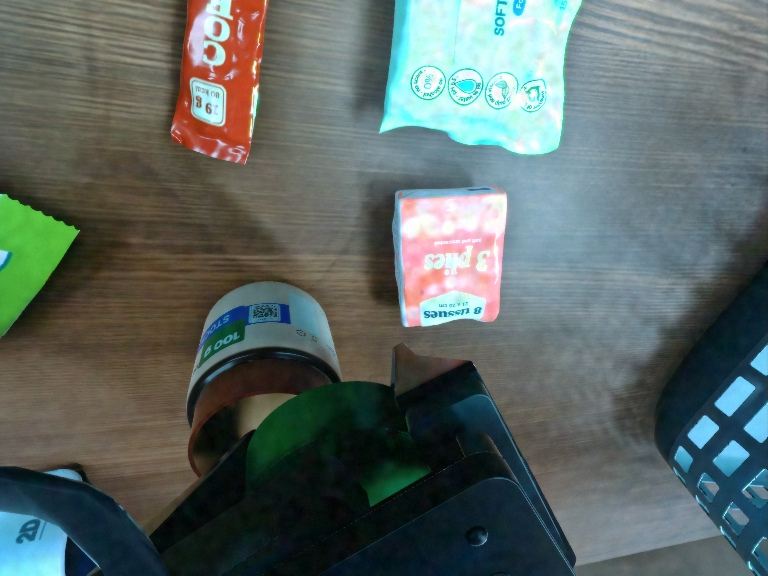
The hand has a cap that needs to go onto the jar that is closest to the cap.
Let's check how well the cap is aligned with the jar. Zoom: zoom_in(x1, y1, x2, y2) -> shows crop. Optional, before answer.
zoom_in(140, 146, 570, 576)
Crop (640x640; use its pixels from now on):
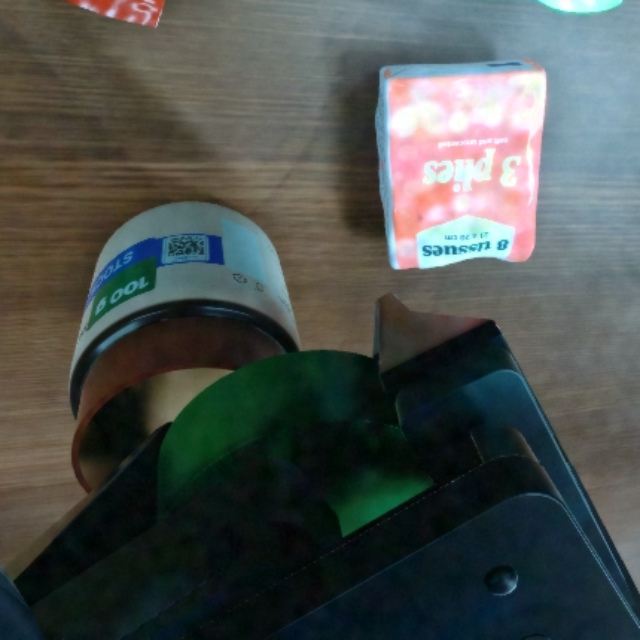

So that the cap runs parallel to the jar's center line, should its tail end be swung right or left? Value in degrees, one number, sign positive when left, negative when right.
0.1

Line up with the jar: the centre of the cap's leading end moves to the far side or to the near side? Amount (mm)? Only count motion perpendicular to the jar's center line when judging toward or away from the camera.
6.4 mm to the far side

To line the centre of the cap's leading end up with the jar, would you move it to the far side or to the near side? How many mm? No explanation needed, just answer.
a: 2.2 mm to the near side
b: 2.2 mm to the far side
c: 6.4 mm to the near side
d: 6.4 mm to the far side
d
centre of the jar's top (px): (193, 448)
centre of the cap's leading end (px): (298, 453)
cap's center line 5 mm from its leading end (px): (301, 470)
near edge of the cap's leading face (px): (294, 351)
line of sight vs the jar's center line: 48.7°
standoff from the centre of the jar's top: 12.9 mm
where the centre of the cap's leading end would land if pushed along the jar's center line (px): (291, 414)
